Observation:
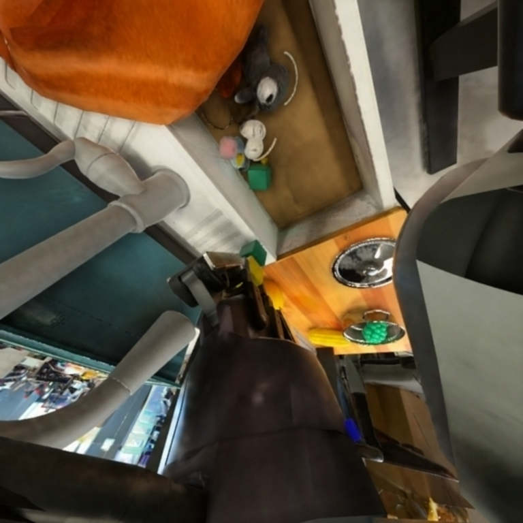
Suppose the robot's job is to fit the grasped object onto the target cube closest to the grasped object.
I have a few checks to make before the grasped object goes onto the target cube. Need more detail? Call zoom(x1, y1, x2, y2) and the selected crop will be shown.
zoom(210, 220, 310, 320)
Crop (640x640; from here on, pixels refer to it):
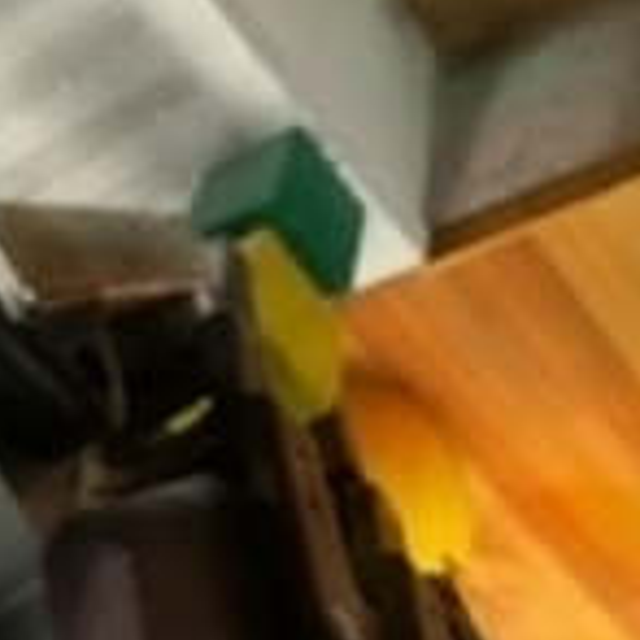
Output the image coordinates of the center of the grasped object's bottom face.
(251, 307)
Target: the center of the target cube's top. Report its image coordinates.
(262, 272)
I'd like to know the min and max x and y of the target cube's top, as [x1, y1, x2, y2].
[169, 202, 354, 334]
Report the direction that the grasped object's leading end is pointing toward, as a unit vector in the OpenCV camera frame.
[0.08, -0.52, 0.85]
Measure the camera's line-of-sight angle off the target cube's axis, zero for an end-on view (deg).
46
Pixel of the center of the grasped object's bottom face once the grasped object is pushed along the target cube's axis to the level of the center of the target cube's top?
(261, 272)
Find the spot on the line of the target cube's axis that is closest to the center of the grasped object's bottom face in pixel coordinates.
(251, 307)
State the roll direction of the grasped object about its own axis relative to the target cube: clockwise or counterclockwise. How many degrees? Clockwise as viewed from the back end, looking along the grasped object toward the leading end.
1 degree counterclockwise
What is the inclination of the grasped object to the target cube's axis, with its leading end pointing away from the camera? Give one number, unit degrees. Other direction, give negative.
13
